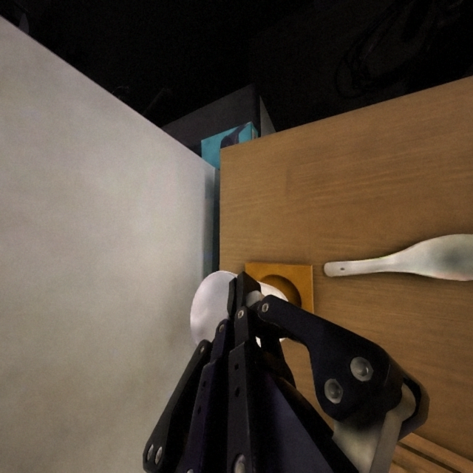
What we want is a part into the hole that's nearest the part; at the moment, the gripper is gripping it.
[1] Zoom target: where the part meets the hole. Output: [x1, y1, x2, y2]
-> [160, 220, 360, 420]
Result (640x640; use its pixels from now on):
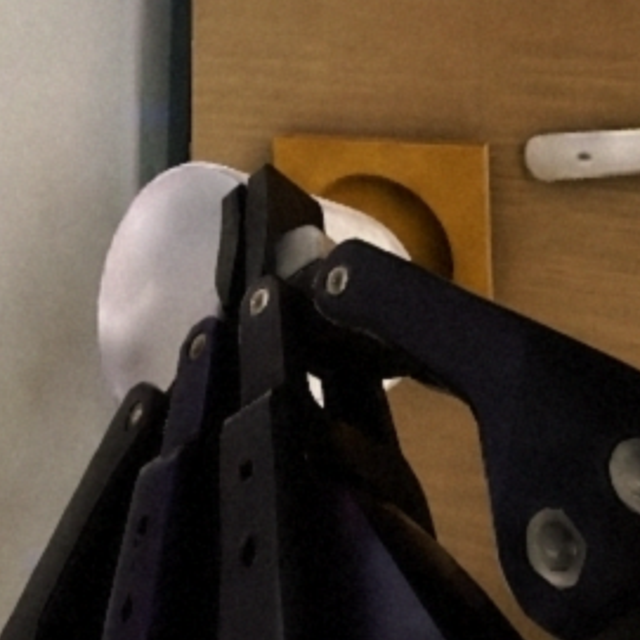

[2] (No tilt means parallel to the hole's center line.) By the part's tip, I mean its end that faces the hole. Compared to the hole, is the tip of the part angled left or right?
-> Right.

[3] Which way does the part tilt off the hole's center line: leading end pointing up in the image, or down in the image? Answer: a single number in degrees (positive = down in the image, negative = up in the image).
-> +17

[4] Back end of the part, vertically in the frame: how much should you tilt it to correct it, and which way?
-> 17°, down

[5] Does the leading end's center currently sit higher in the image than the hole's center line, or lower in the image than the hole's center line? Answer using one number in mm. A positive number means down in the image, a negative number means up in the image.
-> +5.9
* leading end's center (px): (341, 298)
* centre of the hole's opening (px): (371, 252)
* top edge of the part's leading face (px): (354, 209)
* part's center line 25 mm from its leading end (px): (304, 297)
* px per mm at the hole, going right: 2.3
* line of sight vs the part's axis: 30 degrees
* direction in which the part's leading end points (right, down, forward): [0.63, 0.32, 0.71]
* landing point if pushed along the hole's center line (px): (369, 265)
